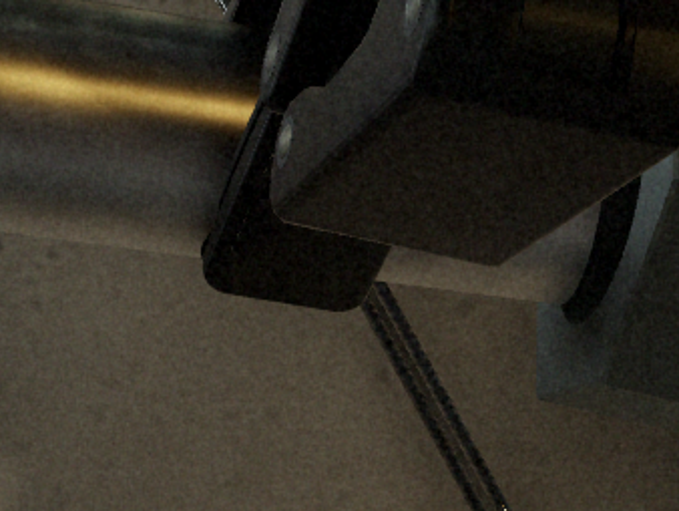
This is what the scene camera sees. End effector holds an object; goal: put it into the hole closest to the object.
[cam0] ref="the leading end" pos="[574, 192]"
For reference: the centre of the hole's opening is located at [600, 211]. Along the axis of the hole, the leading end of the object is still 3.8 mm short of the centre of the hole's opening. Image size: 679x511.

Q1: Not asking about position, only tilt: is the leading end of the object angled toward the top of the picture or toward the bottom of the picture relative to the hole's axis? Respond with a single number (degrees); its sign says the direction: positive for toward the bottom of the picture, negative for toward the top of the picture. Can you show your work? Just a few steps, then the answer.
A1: Leading end at [574, 192]
50 mm back along its center line: [209, 139]
If it were straight, that would be at [217, 98]
The difference has a component of 41.7 px toward the bottom of the picture
At about 7.68 px/mm, that's 41.7 / 7.68 = 5.4 mm
Its rear end leans asin(5.4 / 50) = 6° that way, so its leading end points toward the top of the picture
=> -6
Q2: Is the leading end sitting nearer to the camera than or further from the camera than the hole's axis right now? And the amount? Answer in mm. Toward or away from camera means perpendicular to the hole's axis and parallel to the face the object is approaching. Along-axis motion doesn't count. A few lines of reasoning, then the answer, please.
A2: Leading end at [574, 192], hole at [600, 211]
Gap along the axis ≈ 3.8 mm
Pushed straight in, it lands at [600, 199]
Its miss has a component of 2.6 px further from the camera
Scale that way ≈ 2.03 px/mm
Offset = 2.6 / 2.03 = 1.3 mm
=> 1.3 mm further
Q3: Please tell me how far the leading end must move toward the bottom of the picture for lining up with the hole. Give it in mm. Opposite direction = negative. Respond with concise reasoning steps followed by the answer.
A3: Leading end at [574, 192], hole at [600, 211]
Gap along the axis ≈ 3.8 mm
Pushed straight in, it lands at [600, 199]
Its miss has a component of 11.9 px toward the top of the picture
Scale that way ≈ 7.31 px/mm
Offset = 11.9 / 7.31 = 1.6 mm
=> 1.6
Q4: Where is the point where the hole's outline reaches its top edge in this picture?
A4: [629, 97]
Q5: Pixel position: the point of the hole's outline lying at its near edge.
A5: [633, 220]
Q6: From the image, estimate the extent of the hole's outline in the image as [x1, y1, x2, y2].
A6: [559, 97, 644, 324]
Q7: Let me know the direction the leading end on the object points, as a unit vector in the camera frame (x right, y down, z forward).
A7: [0.95, 0.10, 0.28]
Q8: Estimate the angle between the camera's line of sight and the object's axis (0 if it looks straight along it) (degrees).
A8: 76
